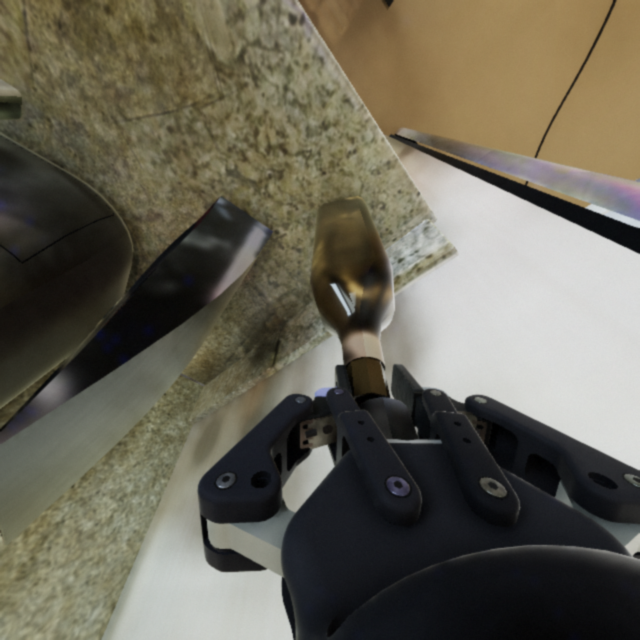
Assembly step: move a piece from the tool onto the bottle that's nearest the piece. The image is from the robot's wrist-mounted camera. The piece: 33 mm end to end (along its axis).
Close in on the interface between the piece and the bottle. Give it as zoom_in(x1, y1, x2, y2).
zoom_in(330, 360, 430, 460)
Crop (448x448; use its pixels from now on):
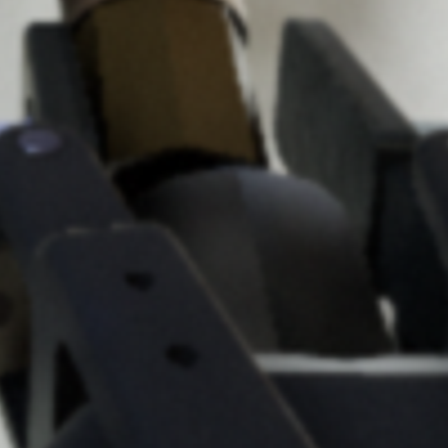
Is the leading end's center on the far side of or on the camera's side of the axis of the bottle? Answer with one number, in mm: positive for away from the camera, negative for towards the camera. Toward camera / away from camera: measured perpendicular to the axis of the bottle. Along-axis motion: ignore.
-3.7
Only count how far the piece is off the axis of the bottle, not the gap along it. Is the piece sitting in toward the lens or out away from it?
in
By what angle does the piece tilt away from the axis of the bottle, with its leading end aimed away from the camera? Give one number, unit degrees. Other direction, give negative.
5
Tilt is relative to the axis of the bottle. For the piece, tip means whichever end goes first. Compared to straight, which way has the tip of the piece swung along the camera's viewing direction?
Away from the camera
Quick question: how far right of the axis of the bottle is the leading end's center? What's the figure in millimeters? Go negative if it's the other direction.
4.8
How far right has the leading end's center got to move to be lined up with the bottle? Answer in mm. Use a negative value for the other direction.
-4.8
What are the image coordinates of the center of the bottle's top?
(177, 202)
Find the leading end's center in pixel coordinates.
(223, 242)
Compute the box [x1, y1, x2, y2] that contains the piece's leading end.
[96, 161, 352, 313]
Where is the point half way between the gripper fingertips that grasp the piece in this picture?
(169, 76)
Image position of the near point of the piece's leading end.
(211, 162)
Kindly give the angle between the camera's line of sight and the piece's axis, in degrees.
56°
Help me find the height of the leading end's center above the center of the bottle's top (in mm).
8.1 mm
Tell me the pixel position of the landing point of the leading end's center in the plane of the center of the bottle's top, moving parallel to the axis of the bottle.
(213, 183)
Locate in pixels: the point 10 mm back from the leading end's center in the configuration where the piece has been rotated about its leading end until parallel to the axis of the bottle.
(237, 323)
